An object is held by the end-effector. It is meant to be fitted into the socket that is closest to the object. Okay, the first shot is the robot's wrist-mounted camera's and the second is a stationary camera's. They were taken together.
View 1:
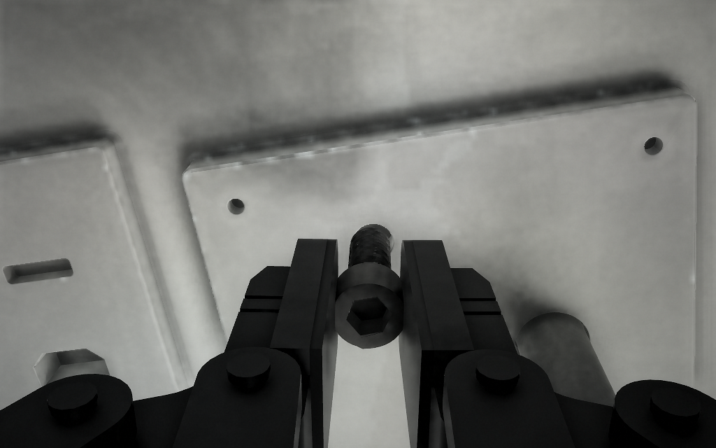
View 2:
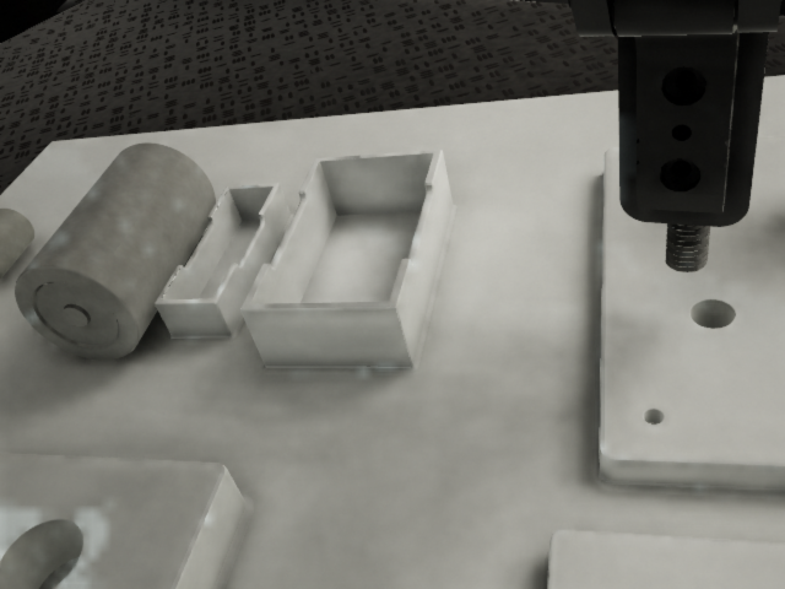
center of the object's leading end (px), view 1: (370, 245)
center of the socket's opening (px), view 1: (373, 242)
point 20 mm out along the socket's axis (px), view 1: (370, 283)
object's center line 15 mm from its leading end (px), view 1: (369, 279)
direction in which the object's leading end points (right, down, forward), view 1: [0.02, -0.39, 0.92]
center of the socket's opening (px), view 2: (712, 313)
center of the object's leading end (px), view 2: (686, 261)
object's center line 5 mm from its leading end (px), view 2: (687, 242)
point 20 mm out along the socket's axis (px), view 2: (717, 240)
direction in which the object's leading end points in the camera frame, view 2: [0.18, 0.76, 0.63]
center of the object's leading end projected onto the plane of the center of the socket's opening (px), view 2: (684, 311)
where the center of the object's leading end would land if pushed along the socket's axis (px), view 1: (372, 219)

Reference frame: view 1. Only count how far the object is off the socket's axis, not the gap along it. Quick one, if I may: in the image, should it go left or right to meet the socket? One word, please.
right

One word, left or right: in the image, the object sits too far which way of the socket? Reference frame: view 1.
left

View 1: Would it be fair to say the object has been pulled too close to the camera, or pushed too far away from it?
pulled

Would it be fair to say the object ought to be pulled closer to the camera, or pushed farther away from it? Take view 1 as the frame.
pushed

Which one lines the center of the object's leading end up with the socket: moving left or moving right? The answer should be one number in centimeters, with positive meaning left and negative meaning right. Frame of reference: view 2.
-0.57

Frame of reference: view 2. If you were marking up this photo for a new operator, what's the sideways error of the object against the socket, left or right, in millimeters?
Left, 5.7 mm
